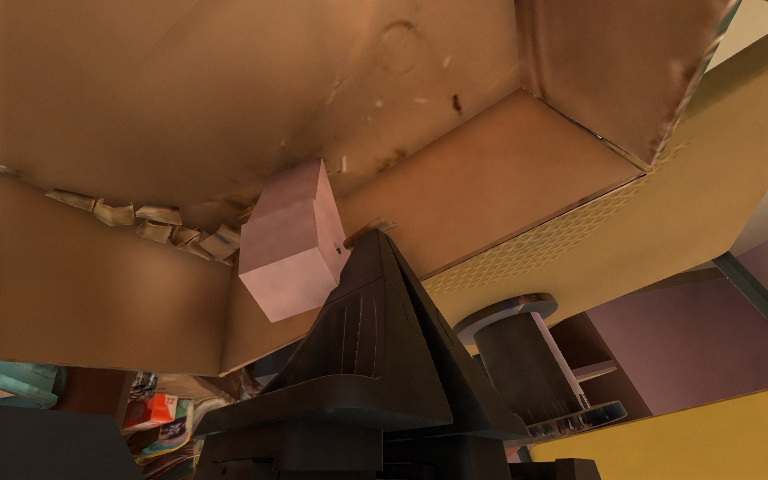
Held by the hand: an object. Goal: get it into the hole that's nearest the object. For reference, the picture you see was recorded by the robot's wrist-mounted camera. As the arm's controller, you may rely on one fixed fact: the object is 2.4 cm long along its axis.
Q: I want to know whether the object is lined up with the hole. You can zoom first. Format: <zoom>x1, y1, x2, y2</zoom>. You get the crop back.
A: <zoom>310, 180, 420, 290</zoom>
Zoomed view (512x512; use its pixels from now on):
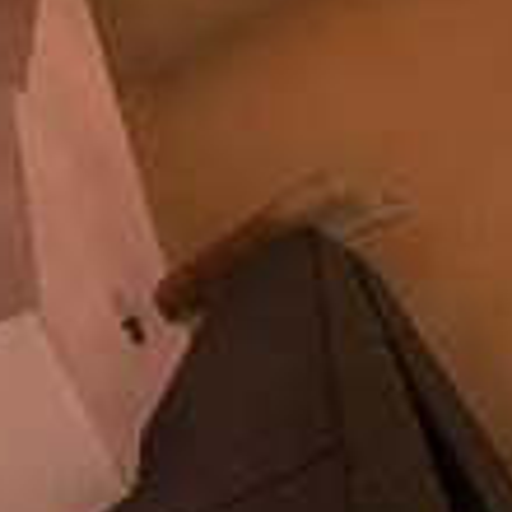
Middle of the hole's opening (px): (126, 315)
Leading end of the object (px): (160, 306)
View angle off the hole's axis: 76 degrees
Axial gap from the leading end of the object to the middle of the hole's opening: 1 mm
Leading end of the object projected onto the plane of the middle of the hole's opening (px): (146, 312)

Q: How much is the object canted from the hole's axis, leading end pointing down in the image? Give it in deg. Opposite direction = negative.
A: 6

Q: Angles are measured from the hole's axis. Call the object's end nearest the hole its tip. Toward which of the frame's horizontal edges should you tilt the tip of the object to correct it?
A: Toward the top edge

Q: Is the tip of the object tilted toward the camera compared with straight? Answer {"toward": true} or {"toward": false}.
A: {"toward": false}

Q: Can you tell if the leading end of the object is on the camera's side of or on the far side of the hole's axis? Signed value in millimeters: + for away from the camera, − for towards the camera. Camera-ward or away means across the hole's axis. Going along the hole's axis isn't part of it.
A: 7
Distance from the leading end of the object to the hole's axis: 7 mm
